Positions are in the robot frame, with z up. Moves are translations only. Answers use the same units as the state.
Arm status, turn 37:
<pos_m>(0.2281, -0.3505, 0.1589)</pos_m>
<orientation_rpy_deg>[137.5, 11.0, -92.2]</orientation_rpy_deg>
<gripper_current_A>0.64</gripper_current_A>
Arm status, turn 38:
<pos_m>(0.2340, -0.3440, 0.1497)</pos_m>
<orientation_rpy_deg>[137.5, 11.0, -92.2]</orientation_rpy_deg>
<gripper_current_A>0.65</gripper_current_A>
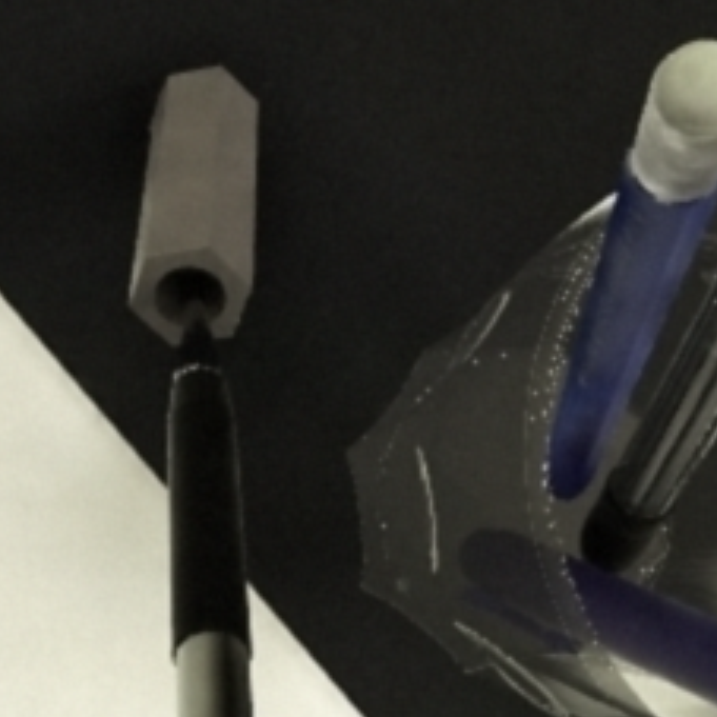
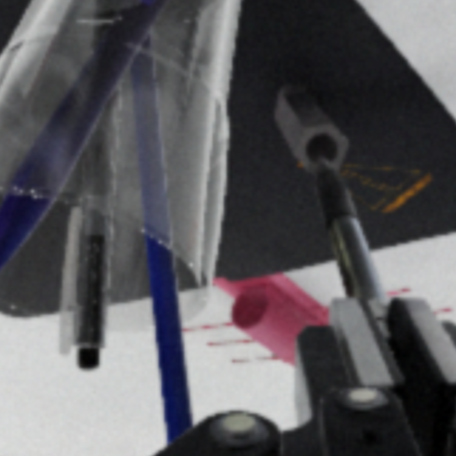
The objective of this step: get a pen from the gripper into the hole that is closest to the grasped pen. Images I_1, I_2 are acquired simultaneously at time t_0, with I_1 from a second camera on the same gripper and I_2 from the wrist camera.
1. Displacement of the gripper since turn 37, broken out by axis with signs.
(0.0059, 0.0065, -0.0092)
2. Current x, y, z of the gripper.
(0.2340, -0.3440, 0.1497)
